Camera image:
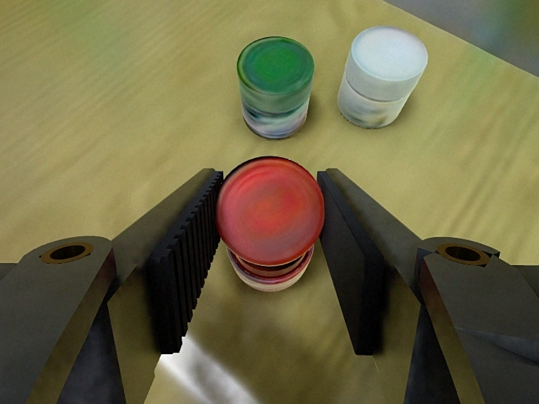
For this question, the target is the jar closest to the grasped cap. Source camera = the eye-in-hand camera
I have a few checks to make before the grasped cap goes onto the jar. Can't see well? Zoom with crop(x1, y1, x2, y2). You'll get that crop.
crop(180, 170, 350, 340)
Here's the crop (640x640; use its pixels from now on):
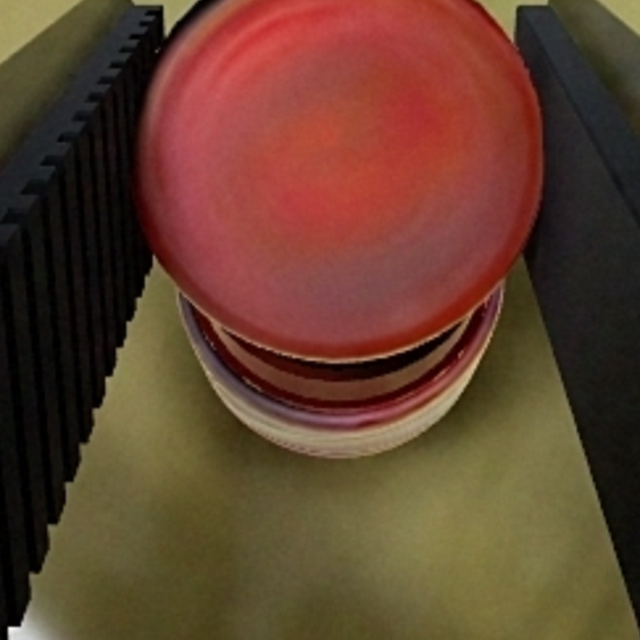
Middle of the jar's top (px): (339, 228)
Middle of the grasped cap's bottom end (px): (338, 168)
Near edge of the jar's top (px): (339, 382)
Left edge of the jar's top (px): (185, 227)
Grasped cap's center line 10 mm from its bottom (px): (336, 149)
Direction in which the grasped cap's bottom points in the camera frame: [0.02, 0.18, 0.98]
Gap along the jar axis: 5 mm
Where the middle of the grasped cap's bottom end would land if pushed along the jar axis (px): (338, 189)
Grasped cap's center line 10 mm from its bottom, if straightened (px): (338, 123)

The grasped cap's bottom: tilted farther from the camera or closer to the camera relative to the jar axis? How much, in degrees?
12.8° farther

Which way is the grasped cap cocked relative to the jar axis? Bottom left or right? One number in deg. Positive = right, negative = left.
0.9

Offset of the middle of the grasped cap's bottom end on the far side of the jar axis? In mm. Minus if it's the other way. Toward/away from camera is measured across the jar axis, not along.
4
